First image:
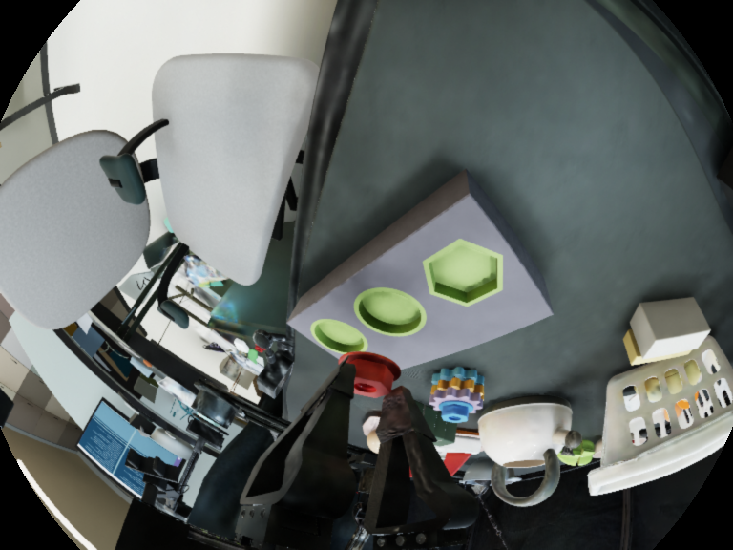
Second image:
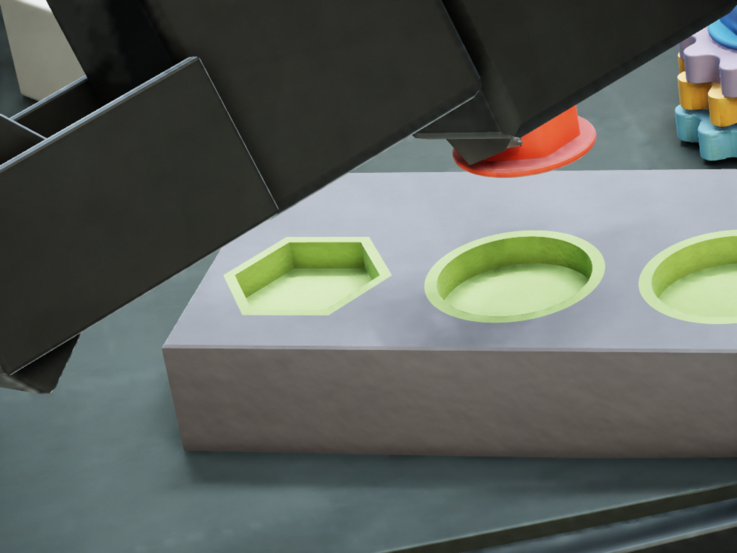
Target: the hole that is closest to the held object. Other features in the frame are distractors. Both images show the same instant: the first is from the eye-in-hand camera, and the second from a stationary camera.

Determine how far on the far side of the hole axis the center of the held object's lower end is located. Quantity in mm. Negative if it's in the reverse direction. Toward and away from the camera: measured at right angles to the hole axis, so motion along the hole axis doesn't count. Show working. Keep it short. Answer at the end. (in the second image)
The second image: leading end at [524, 148], hole at [514, 275]
The first image: leading end at [369, 367], hole at [389, 314]
Let g be the gap along the axis, d the offset away from the second image's camera, and s the offset to the right in the second image
s ≈ 6.9 mm
In the second image it looks 29.5 mm out along the axis: 0.87 g + 0.49 d = 29.5
In the first image it looks -2.5 mm across the axis (right is positive): 0.95 d - 0.32 s = -2.5
Solving: g = 34.1 mm, d = -0.3 mm
=> -0.3

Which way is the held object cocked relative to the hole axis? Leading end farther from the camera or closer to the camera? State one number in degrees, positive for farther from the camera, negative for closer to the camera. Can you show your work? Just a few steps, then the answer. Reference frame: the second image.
Leading end at [524, 148]
10 mm back along its center line: [519, 110]
If it were straight, that would be at [519, 111]
The difference has a component of 1.2 px farther from the camera
At about 1.87 px/mm, that's 1.2 / 1.87 = 0.6 mm
Its tail end leans asin(0.6 / 10) = 3° that way, so its leading end points closer to the camera
=> -3

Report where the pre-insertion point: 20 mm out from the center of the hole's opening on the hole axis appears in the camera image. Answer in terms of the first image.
[381, 341]

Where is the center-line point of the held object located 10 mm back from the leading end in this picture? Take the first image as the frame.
[366, 383]

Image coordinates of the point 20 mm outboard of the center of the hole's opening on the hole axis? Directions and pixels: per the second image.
[503, 203]

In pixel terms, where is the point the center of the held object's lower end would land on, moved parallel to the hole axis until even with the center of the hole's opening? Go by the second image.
[542, 271]

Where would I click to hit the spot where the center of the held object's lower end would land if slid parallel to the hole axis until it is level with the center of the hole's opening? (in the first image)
[383, 319]
